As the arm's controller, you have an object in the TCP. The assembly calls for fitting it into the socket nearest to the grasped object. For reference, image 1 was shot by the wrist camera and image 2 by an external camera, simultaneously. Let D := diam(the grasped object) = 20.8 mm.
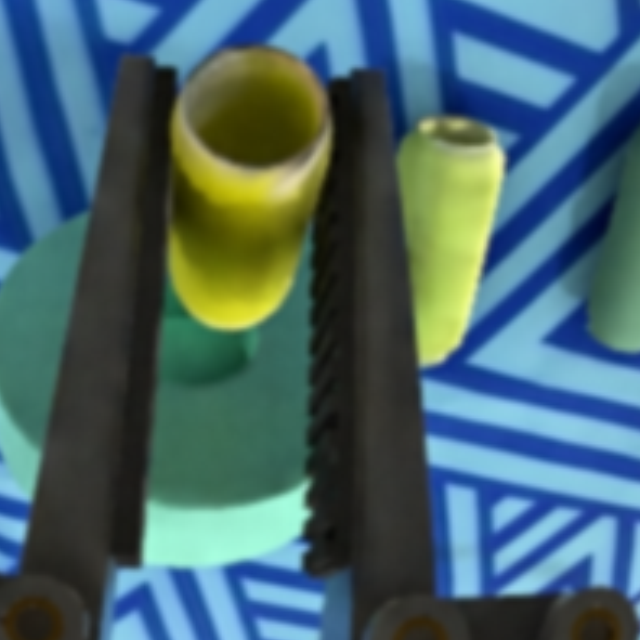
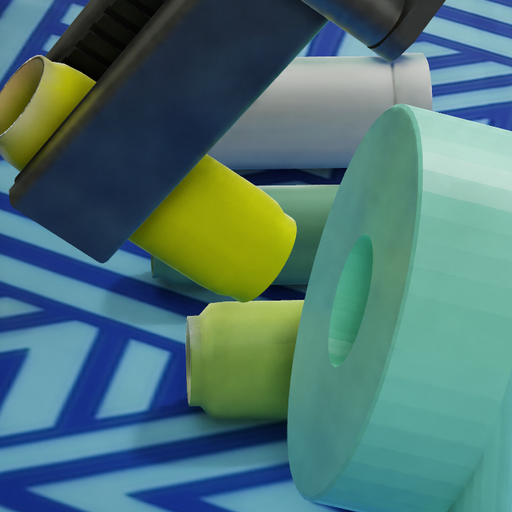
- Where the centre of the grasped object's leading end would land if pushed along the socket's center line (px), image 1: [220, 339]
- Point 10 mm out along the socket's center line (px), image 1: [194, 295]
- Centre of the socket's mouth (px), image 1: [190, 331]
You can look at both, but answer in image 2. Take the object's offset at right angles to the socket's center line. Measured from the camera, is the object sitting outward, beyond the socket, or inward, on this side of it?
Outward
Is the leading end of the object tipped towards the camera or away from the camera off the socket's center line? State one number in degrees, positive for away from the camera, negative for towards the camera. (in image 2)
+11
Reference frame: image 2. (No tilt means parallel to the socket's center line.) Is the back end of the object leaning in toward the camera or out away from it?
toward
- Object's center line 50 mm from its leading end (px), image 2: [47, 119]
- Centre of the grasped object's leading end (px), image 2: [265, 259]
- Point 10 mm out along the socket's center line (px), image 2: [298, 288]
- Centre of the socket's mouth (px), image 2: [350, 300]
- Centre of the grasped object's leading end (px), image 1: [230, 279]
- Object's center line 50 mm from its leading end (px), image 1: [251, 134]
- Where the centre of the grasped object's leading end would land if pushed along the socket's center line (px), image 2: [349, 279]
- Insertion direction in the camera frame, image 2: [0.93, 0.24, 0.26]
